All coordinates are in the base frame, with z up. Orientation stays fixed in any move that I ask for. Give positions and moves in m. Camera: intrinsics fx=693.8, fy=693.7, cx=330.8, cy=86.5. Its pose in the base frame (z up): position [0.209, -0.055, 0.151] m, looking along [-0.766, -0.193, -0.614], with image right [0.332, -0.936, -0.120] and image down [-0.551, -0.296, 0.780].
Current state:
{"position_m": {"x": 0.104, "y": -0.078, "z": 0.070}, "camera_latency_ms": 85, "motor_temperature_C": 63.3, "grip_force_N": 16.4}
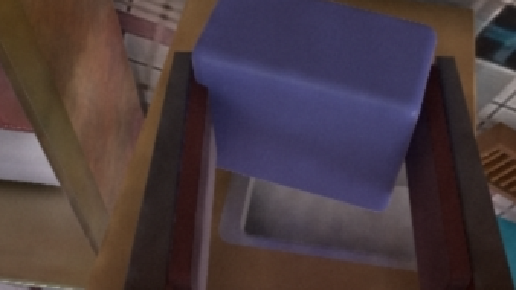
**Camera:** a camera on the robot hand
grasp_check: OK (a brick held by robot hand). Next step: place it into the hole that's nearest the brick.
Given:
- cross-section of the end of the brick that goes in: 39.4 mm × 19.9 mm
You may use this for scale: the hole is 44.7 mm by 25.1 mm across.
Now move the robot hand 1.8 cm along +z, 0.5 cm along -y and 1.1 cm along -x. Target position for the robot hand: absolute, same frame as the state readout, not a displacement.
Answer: {"x": 0.093, "y": -0.083, "z": 0.088}
